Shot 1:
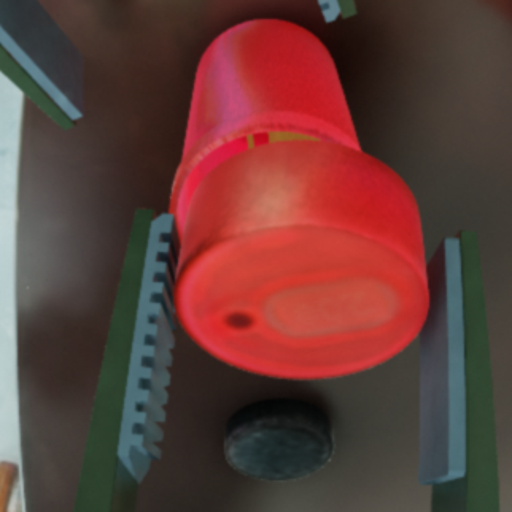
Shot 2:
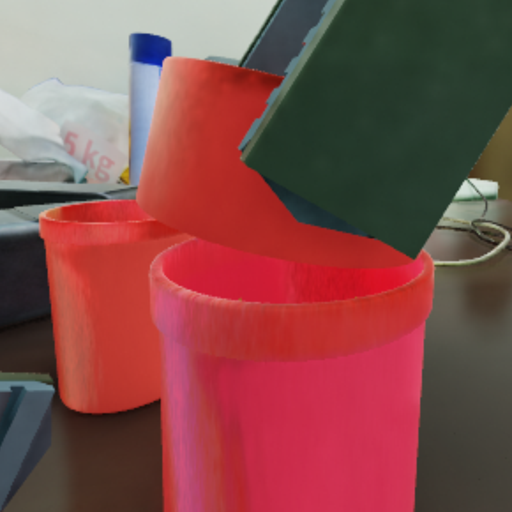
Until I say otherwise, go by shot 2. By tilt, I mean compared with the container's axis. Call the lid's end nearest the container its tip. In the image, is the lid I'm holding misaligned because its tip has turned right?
No
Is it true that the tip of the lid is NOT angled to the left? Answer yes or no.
no
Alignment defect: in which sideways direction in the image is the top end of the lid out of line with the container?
Right
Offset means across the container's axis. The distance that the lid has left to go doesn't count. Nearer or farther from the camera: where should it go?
nearer
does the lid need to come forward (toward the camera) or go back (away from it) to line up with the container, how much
forward, 5.5 mm
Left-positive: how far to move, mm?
-2.1 mm
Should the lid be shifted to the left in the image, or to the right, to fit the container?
It should be shifted to the right.
